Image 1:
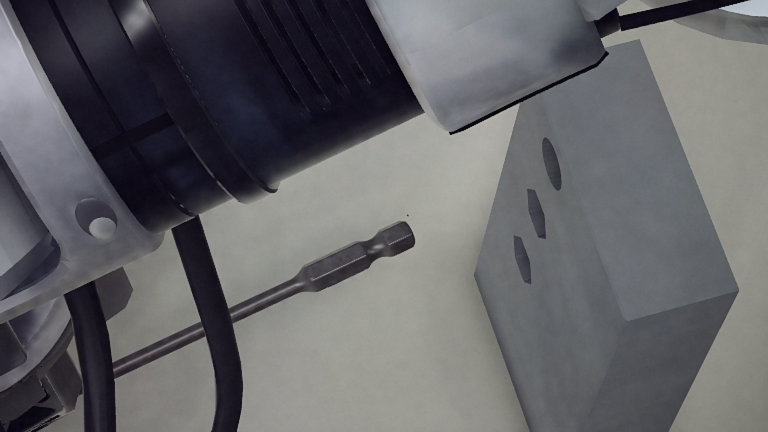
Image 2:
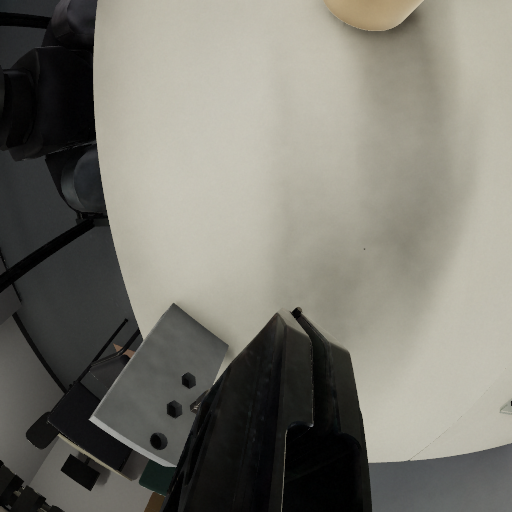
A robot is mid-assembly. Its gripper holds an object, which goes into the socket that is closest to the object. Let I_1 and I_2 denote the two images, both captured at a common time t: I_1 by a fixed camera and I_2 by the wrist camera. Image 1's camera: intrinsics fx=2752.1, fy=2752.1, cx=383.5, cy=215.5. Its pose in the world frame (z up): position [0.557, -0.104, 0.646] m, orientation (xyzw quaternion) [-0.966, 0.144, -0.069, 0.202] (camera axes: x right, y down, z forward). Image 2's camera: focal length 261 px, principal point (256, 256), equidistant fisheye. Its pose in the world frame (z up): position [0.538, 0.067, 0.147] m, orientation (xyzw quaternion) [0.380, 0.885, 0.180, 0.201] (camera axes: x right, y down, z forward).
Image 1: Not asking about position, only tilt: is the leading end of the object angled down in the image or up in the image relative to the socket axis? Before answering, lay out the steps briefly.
Leading end at (410, 232)
50 mm back along its center line: (209, 326)
If it were straight, that would be at (195, 289)
The difference has a component of 39.4 px down in the image
At about 4.54 px/mm, that's 39.4 / 4.54 = 8.7 mm
Its tail end leans asin(8.7 / 50) = 10° that way, so its leading end points up in the image
Final answer: Up
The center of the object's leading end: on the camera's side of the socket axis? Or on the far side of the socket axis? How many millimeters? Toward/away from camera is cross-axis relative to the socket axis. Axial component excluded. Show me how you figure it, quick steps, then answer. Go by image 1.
Image 1: leading end at (410, 232), socket at (536, 213)
Image 2: leading end at (194, 408), socket at (174, 409)
Let g be the gap along the axis, d the offset away from image 1's camera, and s the offset downward in image 1
s ≈ -3.3 mm
In image 1 it looks 28.4 mm out along the axis: 0.97 g + 0.24 d = 28.4
In image 2 it looks 11.0 mm out along the axis: 0.44 g + 0.86 d - 0.24 s = 11.0
Solving: g = 30.2 mm, d = -3.6 mm
Final answer: Camera's side, 3.6 mm
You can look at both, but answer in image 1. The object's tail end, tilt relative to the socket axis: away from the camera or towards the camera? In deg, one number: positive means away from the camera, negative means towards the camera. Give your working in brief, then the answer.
If it were straight, the object would be seen about 79° from end-on
It's seen about 78° from end-on
Its tail end leans 79 - 78 = 1° towards the camera, so its leading end points away from the camera
Final answer: -1
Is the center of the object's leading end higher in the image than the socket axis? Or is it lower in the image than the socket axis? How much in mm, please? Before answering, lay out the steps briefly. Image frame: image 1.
Leading end at (410, 232), socket at (536, 213)
Gap along the axis ≈ 30.2 mm
Pushed straight in, it lands at (536, 198)
Its miss has a component of 14.8 px up in the image
Scale that way ≈ 4.41 px/mm
Offset = 14.8 / 4.41 = 3.4 mm
Final answer: Higher, 3.4 mm
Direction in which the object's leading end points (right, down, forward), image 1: [0.89, -0.41, 0.21]
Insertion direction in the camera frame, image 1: [0.95, -0.25, 0.19]
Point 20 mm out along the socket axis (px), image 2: (187, 404)
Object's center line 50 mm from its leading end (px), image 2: (232, 375)
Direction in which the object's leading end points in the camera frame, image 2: [-0.51, 0.72, 0.47]
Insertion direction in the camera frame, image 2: [-0.63, 0.60, 0.49]
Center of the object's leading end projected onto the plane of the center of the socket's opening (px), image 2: (174, 416)
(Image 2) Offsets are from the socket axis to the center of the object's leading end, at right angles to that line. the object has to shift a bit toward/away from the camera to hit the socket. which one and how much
away, 2.5 mm
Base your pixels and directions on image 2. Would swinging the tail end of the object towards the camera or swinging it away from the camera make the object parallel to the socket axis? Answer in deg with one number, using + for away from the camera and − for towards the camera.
4
